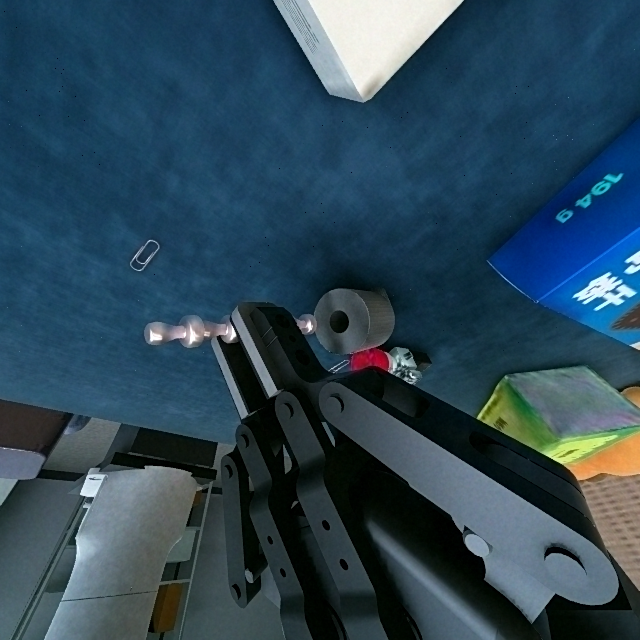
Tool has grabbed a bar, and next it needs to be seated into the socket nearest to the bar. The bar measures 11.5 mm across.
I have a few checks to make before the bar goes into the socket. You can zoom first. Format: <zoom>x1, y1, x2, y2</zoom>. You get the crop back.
<zoom>280, 270, 380, 370</zoom>
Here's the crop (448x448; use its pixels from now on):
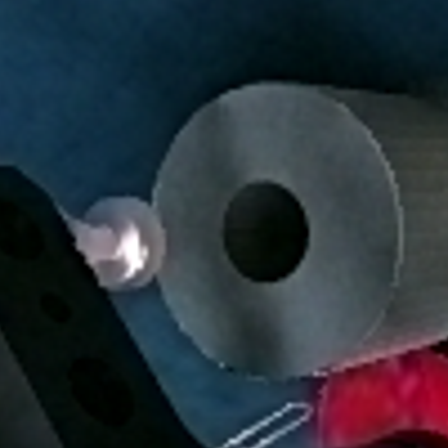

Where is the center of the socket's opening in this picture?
x=264, y=232

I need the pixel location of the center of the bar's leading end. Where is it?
x=132, y=242

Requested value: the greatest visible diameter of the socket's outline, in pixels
103 px

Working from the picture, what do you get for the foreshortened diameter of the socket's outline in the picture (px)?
86 px

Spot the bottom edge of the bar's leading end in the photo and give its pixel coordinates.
x=135, y=288

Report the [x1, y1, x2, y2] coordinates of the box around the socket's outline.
[222, 180, 308, 283]

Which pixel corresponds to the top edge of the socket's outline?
x=260, y=180

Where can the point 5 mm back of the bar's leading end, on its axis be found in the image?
x=105, y=244

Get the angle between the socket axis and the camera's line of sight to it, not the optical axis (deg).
33°

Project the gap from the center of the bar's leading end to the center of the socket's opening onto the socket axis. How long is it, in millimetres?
24 mm

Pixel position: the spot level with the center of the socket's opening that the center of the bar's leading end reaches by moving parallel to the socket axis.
x=241, y=233

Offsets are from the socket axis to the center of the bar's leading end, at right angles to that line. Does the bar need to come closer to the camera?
Yes.

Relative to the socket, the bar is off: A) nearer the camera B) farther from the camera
B

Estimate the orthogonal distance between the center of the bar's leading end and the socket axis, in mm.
4 mm
